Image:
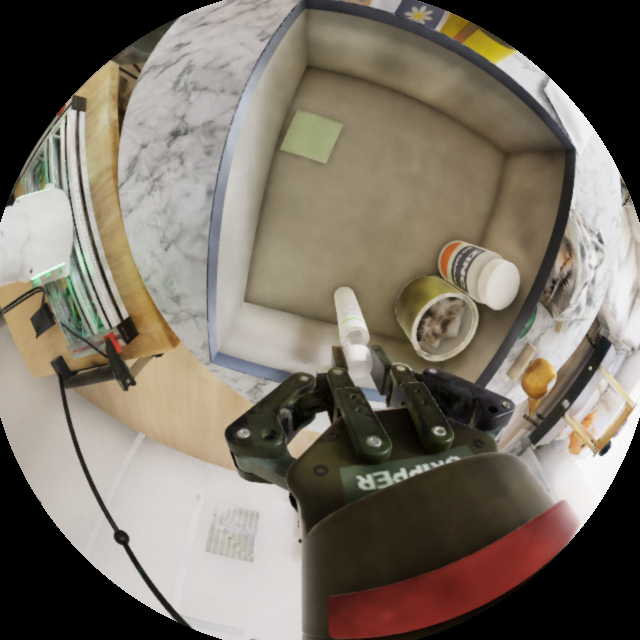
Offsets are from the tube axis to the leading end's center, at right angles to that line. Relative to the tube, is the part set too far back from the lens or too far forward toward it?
Too far back from the lens, 4.5 mm.
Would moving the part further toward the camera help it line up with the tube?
Yes
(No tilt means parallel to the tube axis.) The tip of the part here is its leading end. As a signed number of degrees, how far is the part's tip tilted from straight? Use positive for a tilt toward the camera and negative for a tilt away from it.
+12.9°
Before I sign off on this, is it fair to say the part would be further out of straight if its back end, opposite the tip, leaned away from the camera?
Yes
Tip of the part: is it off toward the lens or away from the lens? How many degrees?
Toward the lens, 12.9°
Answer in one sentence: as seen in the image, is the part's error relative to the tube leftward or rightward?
Its error is leftward.
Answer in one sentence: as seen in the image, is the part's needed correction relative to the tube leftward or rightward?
Its needed correction is rightward.
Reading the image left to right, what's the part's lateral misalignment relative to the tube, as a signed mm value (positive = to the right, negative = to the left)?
-3.1 mm
